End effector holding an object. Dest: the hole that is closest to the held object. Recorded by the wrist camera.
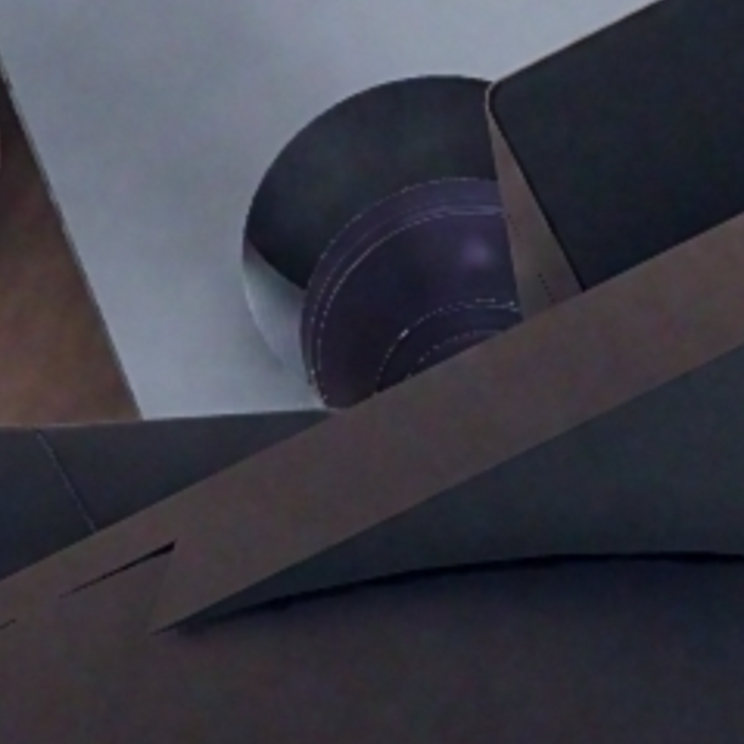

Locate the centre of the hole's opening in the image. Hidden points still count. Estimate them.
[431, 251]
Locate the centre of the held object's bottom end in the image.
[457, 325]
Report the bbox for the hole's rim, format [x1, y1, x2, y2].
[242, 76, 617, 417]
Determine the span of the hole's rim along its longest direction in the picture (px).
380 px
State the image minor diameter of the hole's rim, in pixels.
337 px
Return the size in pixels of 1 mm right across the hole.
15.7
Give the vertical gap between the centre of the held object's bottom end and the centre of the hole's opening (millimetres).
3.1 mm
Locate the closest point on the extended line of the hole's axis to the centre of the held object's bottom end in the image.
[438, 273]
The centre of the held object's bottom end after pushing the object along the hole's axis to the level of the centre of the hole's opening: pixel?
[450, 303]
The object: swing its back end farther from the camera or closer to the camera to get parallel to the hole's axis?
Farther
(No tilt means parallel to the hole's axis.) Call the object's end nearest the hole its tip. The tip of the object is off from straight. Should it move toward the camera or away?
toward
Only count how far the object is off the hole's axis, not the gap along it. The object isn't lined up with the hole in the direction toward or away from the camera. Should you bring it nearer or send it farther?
Nearer
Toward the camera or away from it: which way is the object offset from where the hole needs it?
Away
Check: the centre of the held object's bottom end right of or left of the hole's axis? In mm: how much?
Right, 0.2 mm
